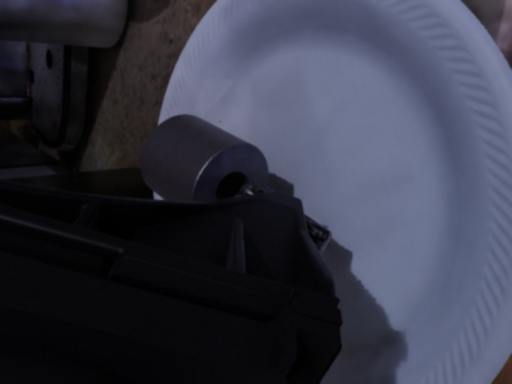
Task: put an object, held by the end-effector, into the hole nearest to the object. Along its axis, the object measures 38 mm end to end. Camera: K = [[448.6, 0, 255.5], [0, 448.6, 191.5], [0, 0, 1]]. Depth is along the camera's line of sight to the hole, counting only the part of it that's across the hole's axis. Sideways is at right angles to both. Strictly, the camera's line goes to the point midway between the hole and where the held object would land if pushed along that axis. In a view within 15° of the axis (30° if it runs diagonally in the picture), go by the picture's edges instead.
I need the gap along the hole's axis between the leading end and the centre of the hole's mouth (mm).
6.1
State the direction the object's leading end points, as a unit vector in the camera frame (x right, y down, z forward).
[-0.80, -0.51, 0.30]
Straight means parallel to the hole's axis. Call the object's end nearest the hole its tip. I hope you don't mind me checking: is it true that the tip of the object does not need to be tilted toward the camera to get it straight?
Yes
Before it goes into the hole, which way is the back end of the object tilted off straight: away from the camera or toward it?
The back end is tilted 22.7° away from the camera.
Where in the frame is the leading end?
(241, 196)
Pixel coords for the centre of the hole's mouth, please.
(232, 190)
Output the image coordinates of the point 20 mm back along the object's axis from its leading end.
(282, 223)
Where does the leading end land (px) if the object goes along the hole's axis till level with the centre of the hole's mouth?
(232, 190)
